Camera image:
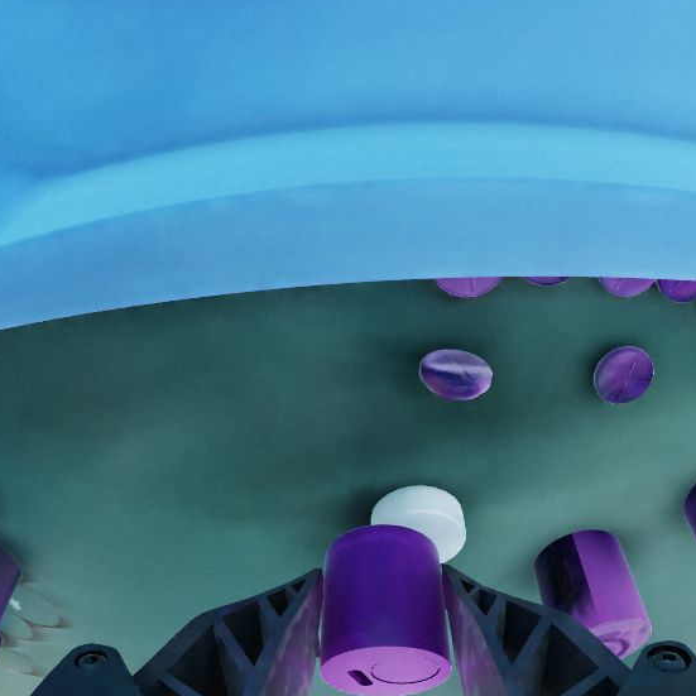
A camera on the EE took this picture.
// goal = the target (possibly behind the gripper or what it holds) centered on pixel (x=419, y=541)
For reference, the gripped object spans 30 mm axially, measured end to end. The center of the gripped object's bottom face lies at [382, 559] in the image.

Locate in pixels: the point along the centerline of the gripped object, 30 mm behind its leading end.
[385, 674]
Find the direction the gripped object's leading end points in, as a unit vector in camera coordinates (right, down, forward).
[-0.04, -0.65, 0.76]
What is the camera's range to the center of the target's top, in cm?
12.7 cm
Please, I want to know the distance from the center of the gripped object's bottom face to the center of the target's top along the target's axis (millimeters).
3.1 mm
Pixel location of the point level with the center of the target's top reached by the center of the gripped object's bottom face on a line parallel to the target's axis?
[382, 549]
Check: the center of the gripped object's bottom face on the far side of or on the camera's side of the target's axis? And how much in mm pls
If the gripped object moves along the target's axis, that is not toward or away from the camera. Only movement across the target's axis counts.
far side, 2.3 mm
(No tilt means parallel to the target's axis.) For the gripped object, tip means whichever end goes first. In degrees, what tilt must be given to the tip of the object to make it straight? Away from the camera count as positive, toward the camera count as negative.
+1.6°
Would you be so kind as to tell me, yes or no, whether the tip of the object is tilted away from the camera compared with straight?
No
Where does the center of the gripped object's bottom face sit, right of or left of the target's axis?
left
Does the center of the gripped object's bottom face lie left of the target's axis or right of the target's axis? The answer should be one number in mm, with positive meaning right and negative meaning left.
-9.0
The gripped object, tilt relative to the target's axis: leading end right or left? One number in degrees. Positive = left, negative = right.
0.3
